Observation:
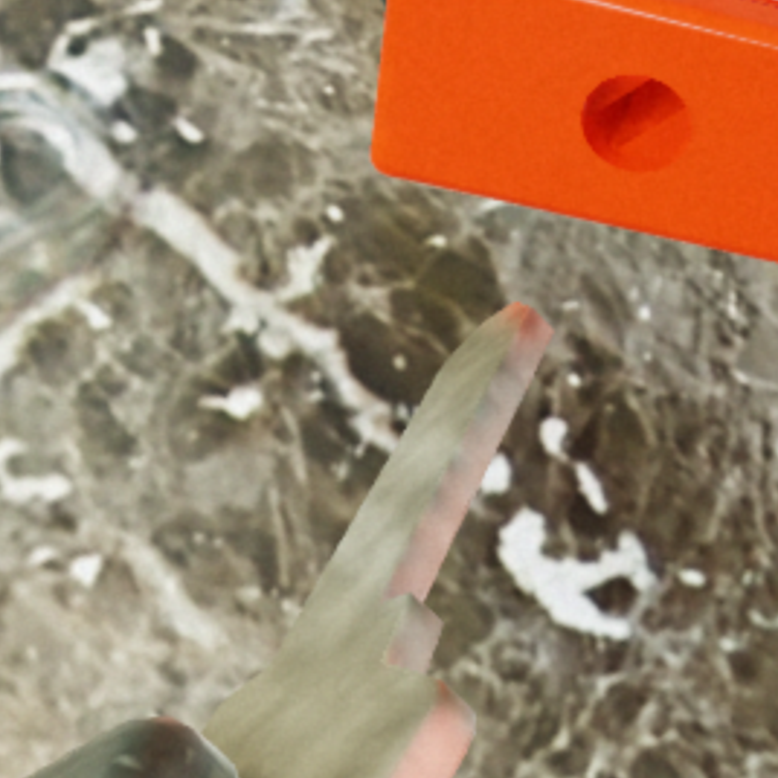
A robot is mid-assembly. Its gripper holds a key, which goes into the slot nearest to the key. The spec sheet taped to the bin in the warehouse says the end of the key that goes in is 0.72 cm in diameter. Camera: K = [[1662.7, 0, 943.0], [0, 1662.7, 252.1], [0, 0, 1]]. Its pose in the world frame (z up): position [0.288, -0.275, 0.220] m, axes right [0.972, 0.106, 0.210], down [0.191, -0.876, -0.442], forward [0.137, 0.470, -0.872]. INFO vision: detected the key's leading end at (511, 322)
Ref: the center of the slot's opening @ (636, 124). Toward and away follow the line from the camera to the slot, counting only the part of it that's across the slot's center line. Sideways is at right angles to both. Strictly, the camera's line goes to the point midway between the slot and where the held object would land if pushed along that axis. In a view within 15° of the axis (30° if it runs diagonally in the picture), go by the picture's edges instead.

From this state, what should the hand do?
Swing the key's rear end 5° right, pivoting on its leading end. Move the key 4 mm right. Then guide it straight in.

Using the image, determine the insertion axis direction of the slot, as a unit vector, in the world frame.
[0.00, 0.86, -0.51]

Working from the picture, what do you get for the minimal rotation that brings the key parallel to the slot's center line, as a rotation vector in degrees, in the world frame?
[2, 2, 4]

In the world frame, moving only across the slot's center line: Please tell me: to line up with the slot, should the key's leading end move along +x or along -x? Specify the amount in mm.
4 mm +x

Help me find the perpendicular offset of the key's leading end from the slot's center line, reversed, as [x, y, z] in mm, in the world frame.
[3.7, -0.1, -0.2]
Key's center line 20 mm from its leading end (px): (402, 528)
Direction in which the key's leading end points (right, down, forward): [0.05, -0.48, 0.87]
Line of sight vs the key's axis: 36°
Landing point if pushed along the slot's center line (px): (588, 111)
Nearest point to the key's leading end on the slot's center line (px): (571, 336)
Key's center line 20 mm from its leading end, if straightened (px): (431, 543)
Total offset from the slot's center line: 4 mm
